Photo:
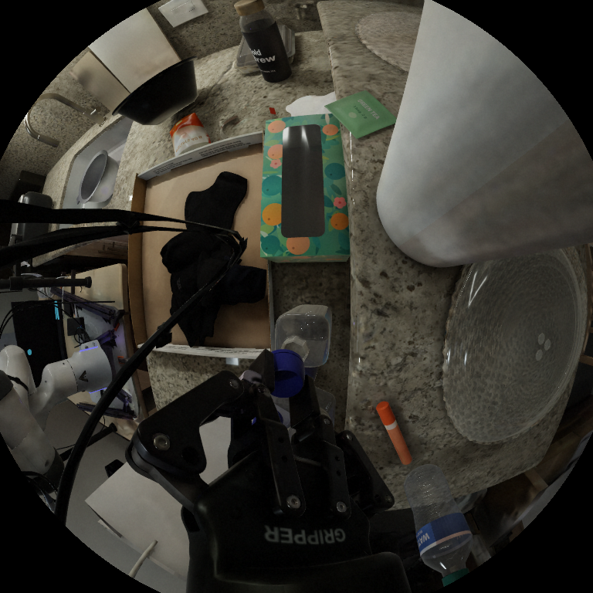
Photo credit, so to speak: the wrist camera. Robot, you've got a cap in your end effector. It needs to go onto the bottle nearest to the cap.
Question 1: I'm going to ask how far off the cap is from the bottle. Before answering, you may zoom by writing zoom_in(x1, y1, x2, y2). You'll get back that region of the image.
zoom_in(220, 310, 320, 410)
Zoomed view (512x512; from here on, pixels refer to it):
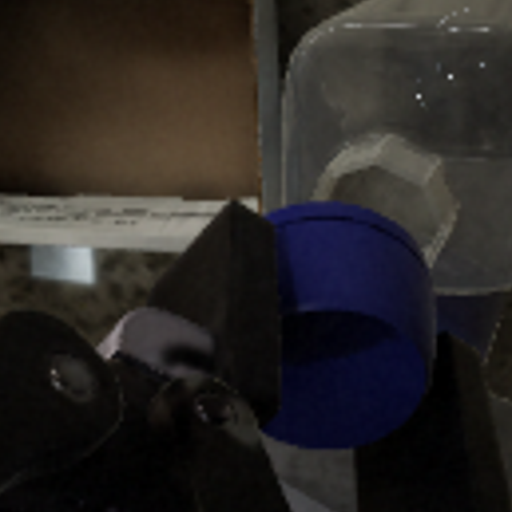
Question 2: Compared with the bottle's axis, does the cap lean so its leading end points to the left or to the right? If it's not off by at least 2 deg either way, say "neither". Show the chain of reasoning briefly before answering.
Leading end at [322, 288]
20 mm back along its center line: [328, 376]
If it were straight, that would be at [285, 340]
The difference has a component of 39.3 px to the right
At about 7.52 px/mm, that's 39.3 / 7.52 = 5.2 mm
Its back end leans asin(5.2 / 20) = 15° that way, so its leading end points to the left
=> left
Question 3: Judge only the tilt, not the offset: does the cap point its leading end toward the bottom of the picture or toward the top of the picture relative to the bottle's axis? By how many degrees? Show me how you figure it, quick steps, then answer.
Leading end at [322, 288]
20 mm back along its center line: [328, 376]
If it were straight, that would be at [285, 340]
The difference has a component of 36.9 px toward the bottom of the picture
At about 6.84 px/mm, that's 36.9 / 6.84 = 5.4 mm
Its back end leans asin(5.4 / 20) = 16° that way, so its leading end points toward the top of the picture
=> up, 16 deg
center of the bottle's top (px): [373, 227]
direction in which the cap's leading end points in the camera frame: [-0.09, -0.32, 0.94]
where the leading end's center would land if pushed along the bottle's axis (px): [371, 216]
